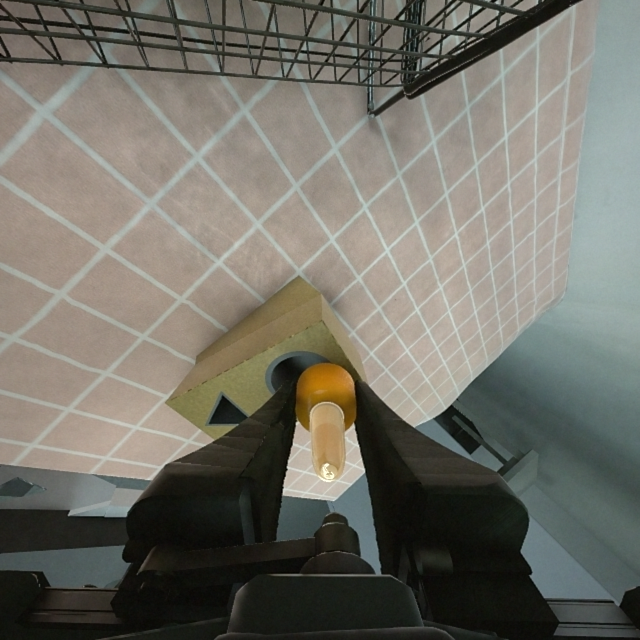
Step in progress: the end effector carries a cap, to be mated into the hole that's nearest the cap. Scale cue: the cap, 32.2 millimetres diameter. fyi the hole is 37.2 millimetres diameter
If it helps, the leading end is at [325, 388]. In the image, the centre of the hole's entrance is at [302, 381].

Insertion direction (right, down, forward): [-0.01, -0.46, 0.89]
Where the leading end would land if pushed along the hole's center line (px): [325, 379]
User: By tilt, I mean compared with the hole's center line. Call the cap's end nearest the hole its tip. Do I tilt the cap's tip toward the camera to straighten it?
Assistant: Yes.
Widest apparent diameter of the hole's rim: 63 px
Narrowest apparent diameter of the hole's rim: 47 px
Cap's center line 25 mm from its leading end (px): [327, 420]
